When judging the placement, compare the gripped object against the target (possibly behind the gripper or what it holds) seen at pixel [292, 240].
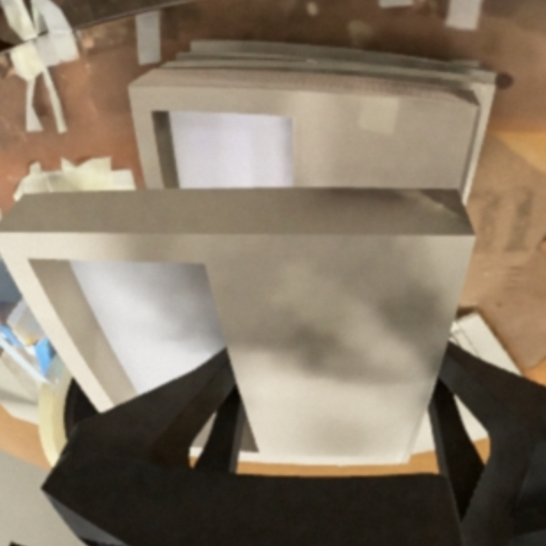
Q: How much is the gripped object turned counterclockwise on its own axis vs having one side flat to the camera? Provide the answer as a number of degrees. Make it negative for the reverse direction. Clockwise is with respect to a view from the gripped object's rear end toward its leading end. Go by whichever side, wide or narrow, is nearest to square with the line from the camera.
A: 15
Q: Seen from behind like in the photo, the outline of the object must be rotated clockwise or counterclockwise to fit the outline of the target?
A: clockwise
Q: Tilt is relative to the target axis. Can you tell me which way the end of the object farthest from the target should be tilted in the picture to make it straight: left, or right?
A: Left
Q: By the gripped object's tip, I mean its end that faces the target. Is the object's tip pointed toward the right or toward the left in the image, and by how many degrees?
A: Toward the left, 7°
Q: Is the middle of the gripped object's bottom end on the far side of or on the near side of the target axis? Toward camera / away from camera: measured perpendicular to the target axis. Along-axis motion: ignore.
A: far side
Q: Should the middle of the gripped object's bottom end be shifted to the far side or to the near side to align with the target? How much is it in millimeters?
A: near side, 13.2 mm
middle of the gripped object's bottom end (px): [243, 340]
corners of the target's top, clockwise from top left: [126, 83], [483, 107], [421, 355], [178, 321]
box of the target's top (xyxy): [126, 83, 483, 355]
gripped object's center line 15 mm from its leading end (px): [237, 377]
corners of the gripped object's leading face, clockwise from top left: [23, 193], [457, 188], [404, 424], [137, 411]
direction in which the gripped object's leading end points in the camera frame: [0.01, -0.61, 0.79]
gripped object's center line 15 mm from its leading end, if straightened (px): [231, 376]
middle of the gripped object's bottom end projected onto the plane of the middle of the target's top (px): [272, 260]
